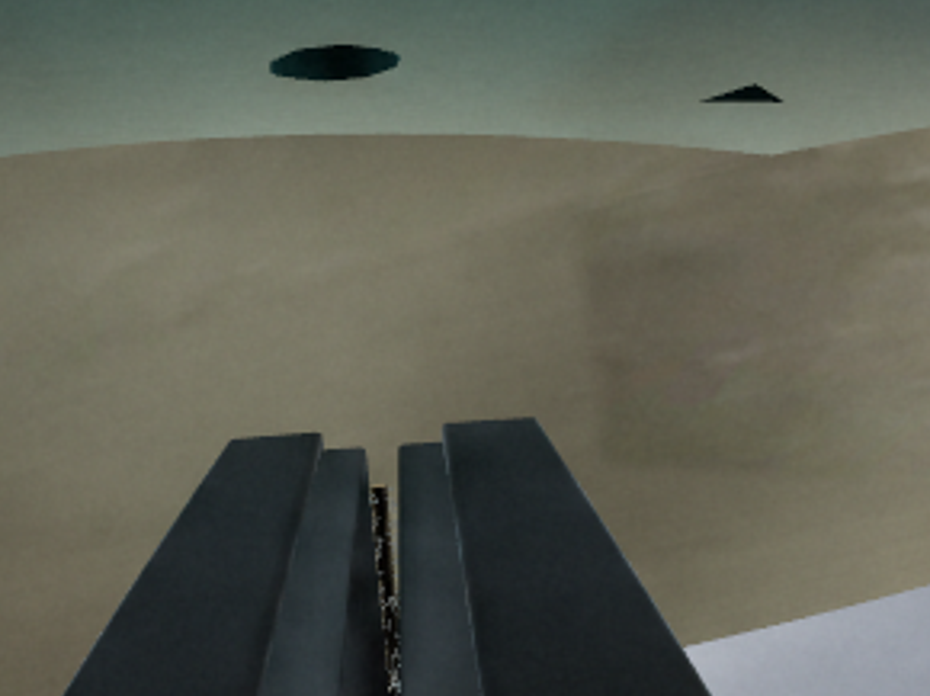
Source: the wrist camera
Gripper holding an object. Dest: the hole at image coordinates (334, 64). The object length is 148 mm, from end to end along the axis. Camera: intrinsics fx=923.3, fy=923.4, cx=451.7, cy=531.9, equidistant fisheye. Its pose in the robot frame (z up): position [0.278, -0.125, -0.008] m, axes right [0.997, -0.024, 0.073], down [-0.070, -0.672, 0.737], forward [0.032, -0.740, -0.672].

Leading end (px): (379, 485)
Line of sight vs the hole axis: 74 deg
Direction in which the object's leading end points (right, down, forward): [-0.06, -0.94, -0.32]
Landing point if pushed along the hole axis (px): (353, 109)
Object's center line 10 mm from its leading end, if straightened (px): (390, 621)
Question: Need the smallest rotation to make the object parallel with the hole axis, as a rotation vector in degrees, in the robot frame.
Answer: [-5, 0, 0]
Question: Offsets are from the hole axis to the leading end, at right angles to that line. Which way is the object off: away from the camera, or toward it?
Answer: away
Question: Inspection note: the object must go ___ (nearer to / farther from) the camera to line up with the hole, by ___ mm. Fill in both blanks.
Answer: Nearer to, 12 mm
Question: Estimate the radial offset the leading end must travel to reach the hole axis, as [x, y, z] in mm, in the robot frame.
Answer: [-0.4, 6.7, 9.7]
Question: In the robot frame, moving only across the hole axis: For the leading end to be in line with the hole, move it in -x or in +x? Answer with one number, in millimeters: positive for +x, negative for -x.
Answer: 0
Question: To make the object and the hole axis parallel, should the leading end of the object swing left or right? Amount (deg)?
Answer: 0 deg
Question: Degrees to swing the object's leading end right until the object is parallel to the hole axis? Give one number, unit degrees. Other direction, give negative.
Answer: 0
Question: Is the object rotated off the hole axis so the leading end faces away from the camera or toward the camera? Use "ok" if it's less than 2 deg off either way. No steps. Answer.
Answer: Toward
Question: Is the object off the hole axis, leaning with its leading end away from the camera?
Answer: No
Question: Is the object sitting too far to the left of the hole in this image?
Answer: No
